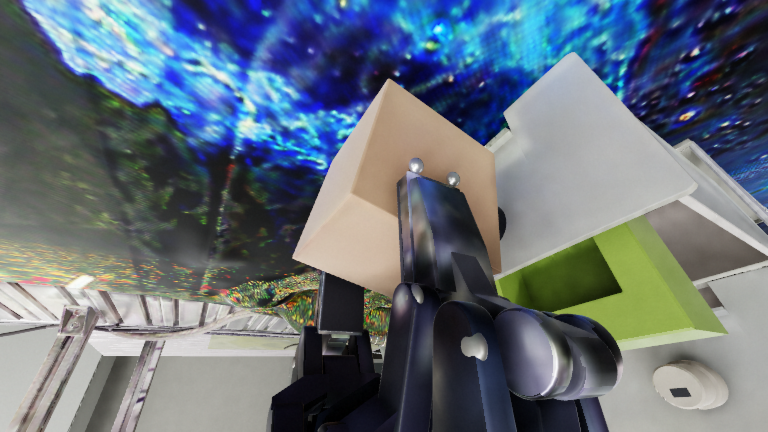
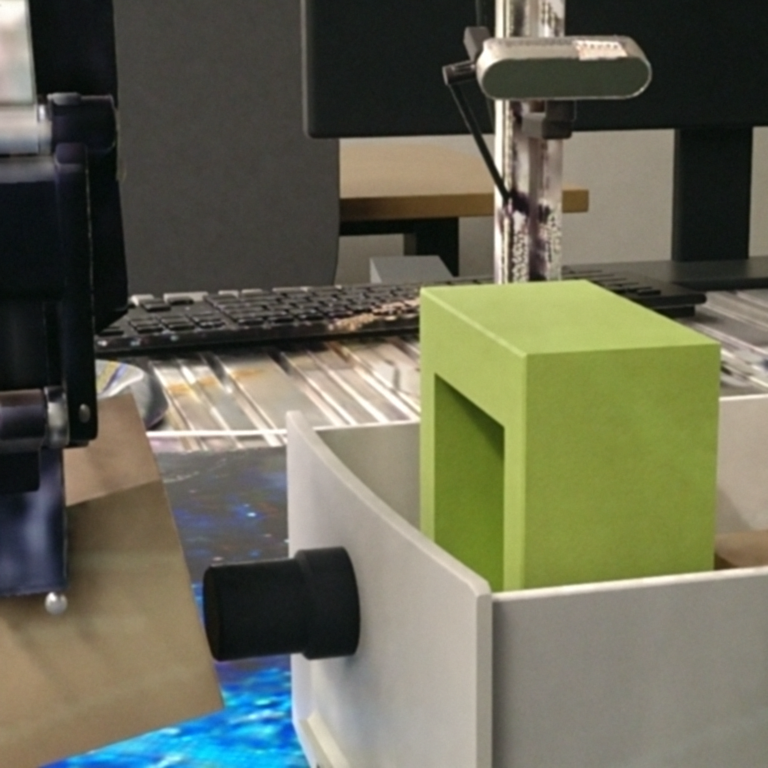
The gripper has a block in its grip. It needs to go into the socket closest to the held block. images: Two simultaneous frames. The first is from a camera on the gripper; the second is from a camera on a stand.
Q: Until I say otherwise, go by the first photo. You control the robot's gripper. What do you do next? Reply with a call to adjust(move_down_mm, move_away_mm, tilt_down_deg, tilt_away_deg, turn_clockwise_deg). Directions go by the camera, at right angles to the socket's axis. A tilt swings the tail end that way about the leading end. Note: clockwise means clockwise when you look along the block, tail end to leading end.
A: adjust(-0.1, -0.5, 11, -7, -6)
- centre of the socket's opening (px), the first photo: (537,257)
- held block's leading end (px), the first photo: (447,231)
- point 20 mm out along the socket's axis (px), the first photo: (516,250)
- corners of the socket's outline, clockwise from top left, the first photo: (484,235), (564,187), (623,292), (511,323)
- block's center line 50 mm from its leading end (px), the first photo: (356,182)
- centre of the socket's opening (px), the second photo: (466,520)
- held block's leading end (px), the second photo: (177,544)
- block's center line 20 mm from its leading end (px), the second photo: (95,569)
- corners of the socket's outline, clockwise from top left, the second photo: (434,371), (504,427), (502,685), (434,600)
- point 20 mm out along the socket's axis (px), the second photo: (387,526)
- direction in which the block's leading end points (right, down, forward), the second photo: [0.95, -0.27, 0.15]
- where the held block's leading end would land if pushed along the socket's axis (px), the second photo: (467,522)
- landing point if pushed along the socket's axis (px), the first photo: (536,256)
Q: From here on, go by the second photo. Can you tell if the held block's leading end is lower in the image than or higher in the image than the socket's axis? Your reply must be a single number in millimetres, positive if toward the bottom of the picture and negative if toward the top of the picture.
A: 0.3
